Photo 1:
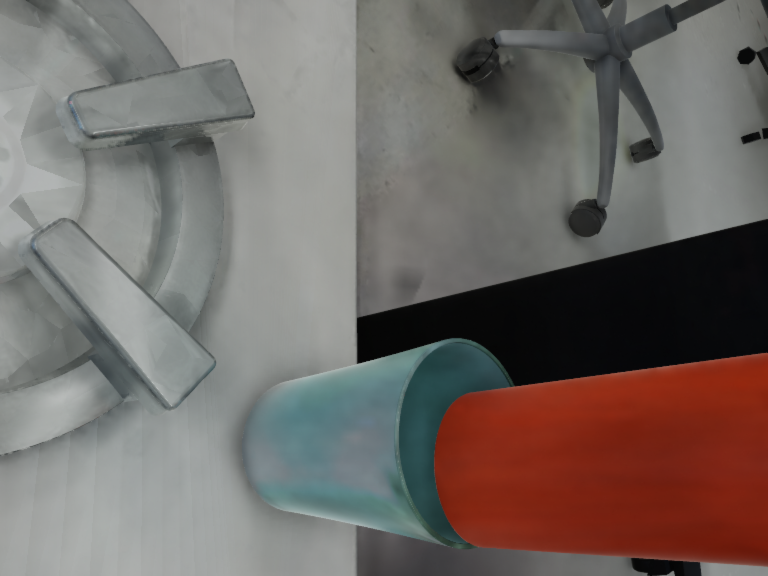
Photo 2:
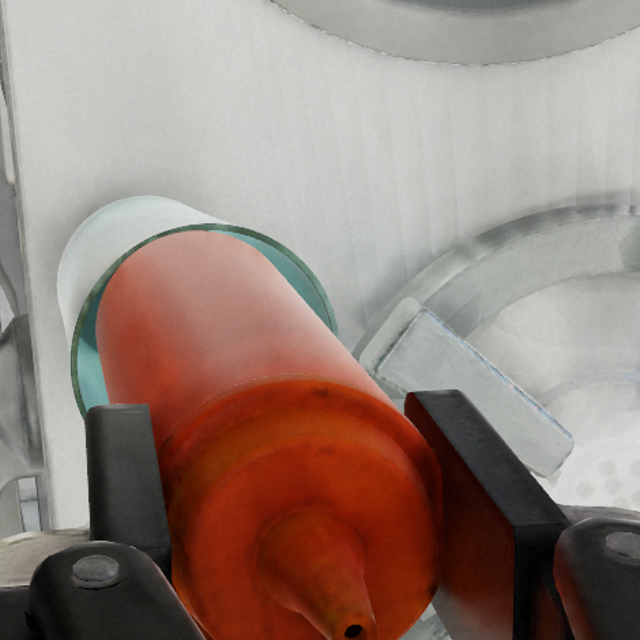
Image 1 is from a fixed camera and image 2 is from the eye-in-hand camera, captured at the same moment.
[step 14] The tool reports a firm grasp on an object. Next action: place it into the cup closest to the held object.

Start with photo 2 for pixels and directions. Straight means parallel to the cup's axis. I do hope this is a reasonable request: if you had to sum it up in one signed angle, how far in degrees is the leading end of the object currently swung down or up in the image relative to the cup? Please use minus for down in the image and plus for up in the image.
+2°
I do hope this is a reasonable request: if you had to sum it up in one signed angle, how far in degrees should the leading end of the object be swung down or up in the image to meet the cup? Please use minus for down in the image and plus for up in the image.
-2°
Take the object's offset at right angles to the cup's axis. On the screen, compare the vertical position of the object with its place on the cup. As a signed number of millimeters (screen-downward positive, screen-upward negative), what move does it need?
+6.0 mm
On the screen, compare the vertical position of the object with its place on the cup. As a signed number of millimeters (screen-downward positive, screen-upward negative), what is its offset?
-6.0 mm
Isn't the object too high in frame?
Yes
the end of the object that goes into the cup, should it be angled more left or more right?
left
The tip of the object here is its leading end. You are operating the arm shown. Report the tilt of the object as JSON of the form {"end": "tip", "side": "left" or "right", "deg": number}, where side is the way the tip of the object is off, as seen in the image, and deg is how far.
{"end": "tip", "side": "right", "deg": 3}
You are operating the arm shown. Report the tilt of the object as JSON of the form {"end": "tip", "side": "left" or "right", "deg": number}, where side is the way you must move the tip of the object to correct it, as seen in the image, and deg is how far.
{"end": "tip", "side": "left", "deg": 3}
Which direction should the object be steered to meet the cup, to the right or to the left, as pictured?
It should be steered to the right.
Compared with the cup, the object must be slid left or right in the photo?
Right
